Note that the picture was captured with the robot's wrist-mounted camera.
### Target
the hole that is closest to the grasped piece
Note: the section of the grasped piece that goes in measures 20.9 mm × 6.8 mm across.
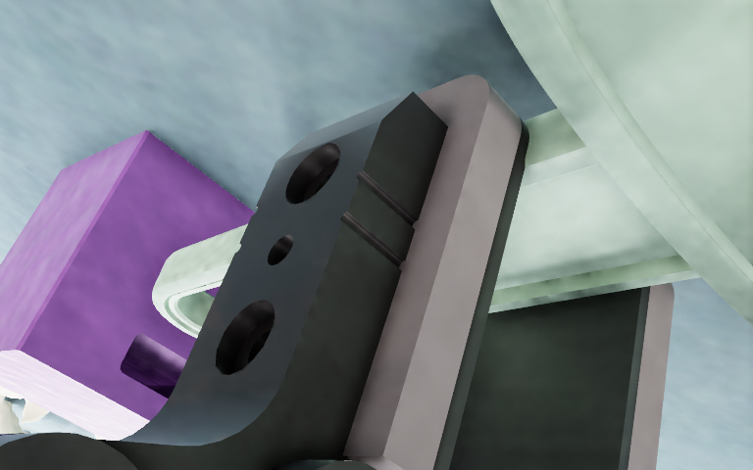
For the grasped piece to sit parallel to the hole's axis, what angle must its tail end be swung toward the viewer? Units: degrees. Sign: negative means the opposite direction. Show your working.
Leading end at [185, 311]
50 mm back along its center line: [427, 249]
If it were straight, that would be at [410, 283]
The difference has a component of 20.8 px away from the viewer
At about 6.17 px/mm, that's 20.8 / 6.17 = 3.4 mm
Its tail end leans asin(3.4 / 50) = 4° that way, so its leading end points toward the viewer
=> 4

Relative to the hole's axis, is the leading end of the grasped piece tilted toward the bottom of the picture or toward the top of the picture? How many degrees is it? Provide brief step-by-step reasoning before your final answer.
Leading end at [185, 311]
50 mm back along its center line: [427, 249]
If it were straight, that would be at [410, 283]
The difference has a component of 35.0 px toward the top of the picture
At about 8.73 px/mm, that's 35.0 / 8.73 = 4.0 mm
Its tail end leans asin(4.0 / 50) = 5° that way, so its leading end points toward the bottom of the picture
=> 5° down

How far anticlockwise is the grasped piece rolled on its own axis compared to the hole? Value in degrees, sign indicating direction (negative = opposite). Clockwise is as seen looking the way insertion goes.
1

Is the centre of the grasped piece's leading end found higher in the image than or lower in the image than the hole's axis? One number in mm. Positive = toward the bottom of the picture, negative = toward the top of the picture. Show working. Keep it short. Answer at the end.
Leading end at [185, 311], hole at [178, 379]
Gap along the axis ≈ 16.3 mm
Pushed straight in, it lands at [137, 317]
Its miss has a component of 64.5 px toward the top of the picture
Scale that way ≈ 5.84 px/mm
Offset = 64.5 / 5.84 = 11.0 mm
=> -11.0

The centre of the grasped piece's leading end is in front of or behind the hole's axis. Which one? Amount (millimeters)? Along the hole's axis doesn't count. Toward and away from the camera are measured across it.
7.4 mm in front

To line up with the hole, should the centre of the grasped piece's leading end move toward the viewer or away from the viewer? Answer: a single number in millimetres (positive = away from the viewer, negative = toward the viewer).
7.4

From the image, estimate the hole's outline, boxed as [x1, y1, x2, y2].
[117, 330, 233, 426]

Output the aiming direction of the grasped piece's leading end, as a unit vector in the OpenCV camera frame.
[-0.71, 0.21, 0.67]

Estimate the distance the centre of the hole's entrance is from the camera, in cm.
15.2 cm

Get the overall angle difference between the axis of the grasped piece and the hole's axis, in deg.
6
